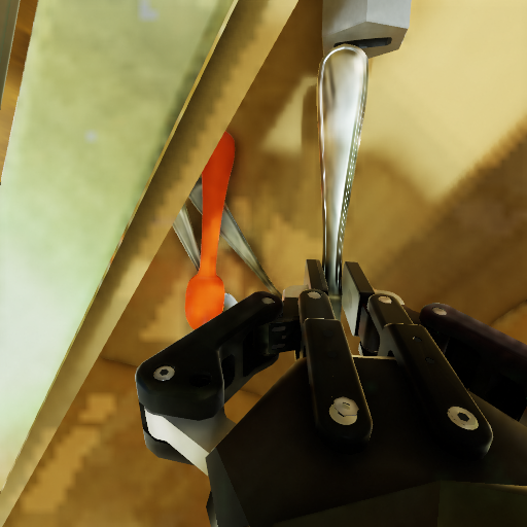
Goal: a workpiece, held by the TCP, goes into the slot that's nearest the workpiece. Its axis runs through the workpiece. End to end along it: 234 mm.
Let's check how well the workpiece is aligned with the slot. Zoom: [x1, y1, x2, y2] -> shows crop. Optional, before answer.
[210, 0, 450, 240]
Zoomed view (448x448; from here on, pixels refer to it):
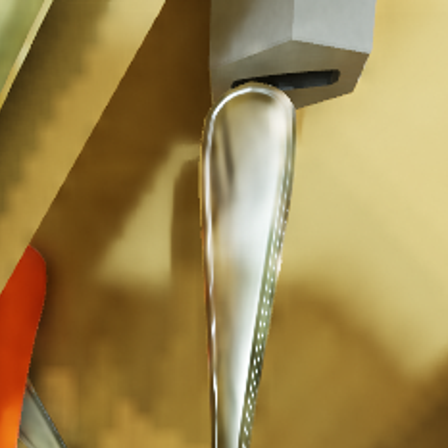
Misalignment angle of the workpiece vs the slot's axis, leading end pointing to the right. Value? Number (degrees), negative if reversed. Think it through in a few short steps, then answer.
Leading end at (251, 87)
50 mm back along its center line: (238, 304)
If it were straight, that would be at (241, 304)
The difference has a component of 3.0 px to the left
At about 3.98 px/mm, that's 3.0 / 3.98 = 0.8 mm
Its rear end leans asin(0.8 / 50) = 1° that way, so its leading end points to the right
So: 1
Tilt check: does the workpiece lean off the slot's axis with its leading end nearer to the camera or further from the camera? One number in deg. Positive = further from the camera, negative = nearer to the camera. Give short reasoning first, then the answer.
If it were straight, the workpiece would be seen about 69° from end-on
It's seen about 69° from end-on
Its rear end leans 69 - 69 = 0°
So: 0
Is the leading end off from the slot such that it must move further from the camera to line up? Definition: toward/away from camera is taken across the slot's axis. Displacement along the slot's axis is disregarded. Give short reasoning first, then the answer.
Leading end at (251, 87), slot at (284, 82)
Gap along the axis ≈ 3.2 mm
Pushed straight in, it lands at (252, 72)
Its miss has a component of 14.0 px nearer to the camera
Scale that way ≈ 1.87 px/mm
Offset = 14.0 / 1.87 = 7.5 mm
So: yes
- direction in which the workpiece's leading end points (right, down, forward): [0.01, -0.98, -0.22]
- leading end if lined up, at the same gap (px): (283, 96)
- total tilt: 1°
